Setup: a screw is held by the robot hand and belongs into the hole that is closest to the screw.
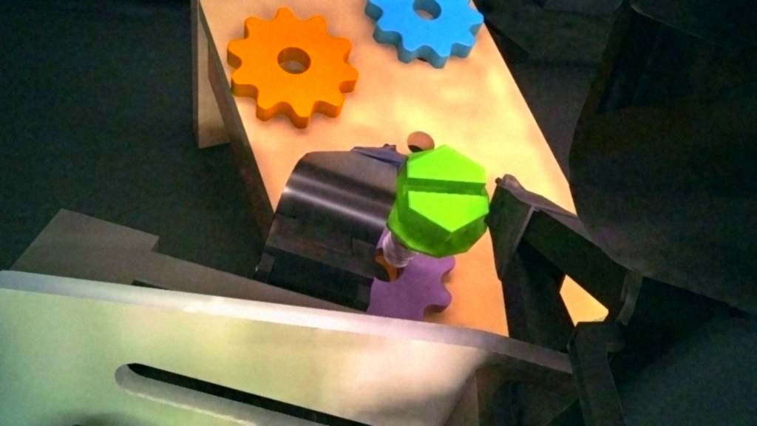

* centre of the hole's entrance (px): [386, 264]
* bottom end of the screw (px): [397, 253]
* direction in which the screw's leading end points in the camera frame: [-0.23, 0.36, 0.90]
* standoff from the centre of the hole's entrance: 2.5 mm
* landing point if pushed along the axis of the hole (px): [395, 255]
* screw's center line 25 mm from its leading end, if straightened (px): [415, 225]
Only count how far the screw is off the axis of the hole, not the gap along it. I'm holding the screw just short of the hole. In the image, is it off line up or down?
up
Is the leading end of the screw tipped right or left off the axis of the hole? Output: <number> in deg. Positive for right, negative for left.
-1
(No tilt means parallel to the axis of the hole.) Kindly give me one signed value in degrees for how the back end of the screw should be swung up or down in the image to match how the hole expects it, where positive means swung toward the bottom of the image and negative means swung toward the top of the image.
-4°
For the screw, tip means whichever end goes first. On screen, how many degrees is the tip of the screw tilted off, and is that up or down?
4°, up
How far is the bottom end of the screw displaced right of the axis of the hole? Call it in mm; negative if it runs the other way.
3.5
